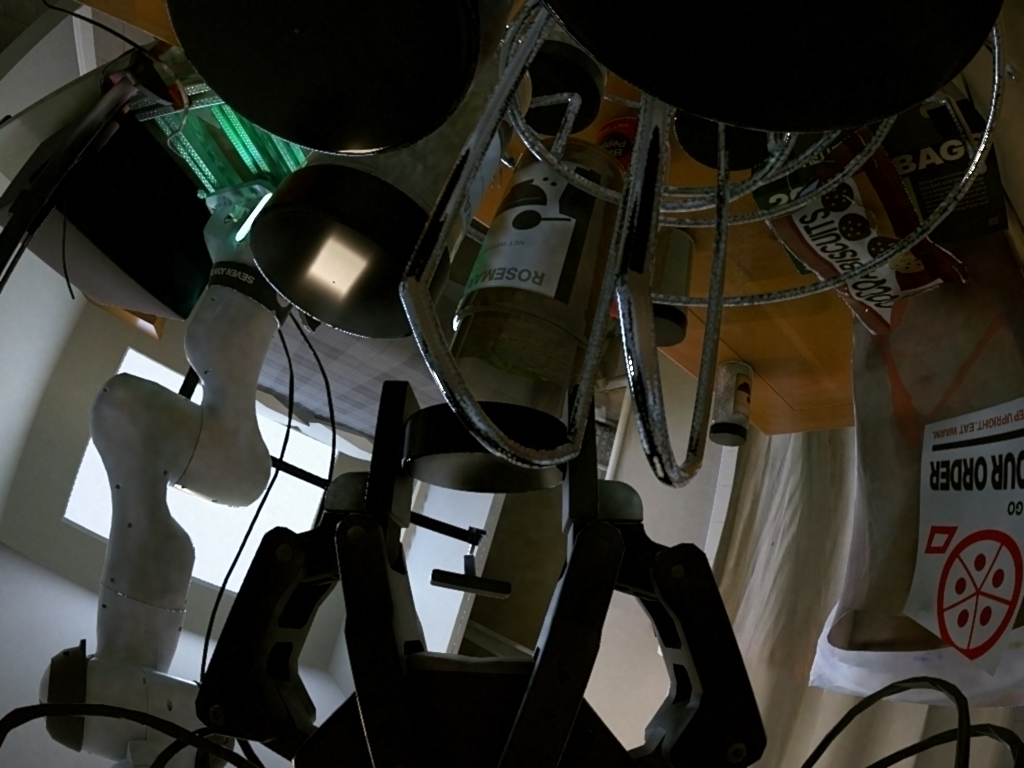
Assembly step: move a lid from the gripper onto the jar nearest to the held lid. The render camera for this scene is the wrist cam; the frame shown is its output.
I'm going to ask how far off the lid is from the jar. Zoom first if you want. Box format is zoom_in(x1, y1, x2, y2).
zoom_in(350, 240, 610, 500)
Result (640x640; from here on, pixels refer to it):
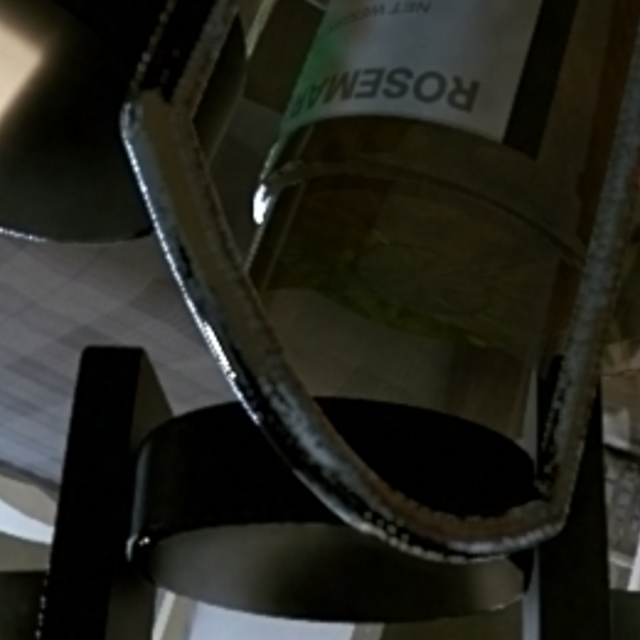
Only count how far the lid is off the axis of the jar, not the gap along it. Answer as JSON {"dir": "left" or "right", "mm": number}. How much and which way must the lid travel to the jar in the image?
{"dir": "right", "mm": 2}
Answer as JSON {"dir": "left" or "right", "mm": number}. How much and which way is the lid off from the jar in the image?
{"dir": "left", "mm": 2}
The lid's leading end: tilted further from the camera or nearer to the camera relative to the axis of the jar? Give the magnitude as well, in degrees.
Further, 5.7°
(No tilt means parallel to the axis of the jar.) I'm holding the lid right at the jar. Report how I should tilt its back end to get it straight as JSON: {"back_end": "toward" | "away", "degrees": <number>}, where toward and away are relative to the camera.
{"back_end": "away", "degrees": 5.7}
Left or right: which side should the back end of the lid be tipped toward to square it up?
Left
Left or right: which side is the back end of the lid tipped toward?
Right
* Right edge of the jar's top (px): (567, 323)
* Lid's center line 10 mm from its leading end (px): (332, 559)
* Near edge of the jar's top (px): (441, 206)
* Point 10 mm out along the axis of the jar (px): (395, 351)
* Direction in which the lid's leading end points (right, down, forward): [0.03, -0.90, 0.43]
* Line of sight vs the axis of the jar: 65.6°
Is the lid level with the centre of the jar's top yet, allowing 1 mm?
No
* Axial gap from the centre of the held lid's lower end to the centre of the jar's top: 2.6 cm
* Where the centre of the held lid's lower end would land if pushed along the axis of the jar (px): (401, 271)
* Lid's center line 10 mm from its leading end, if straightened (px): (311, 557)
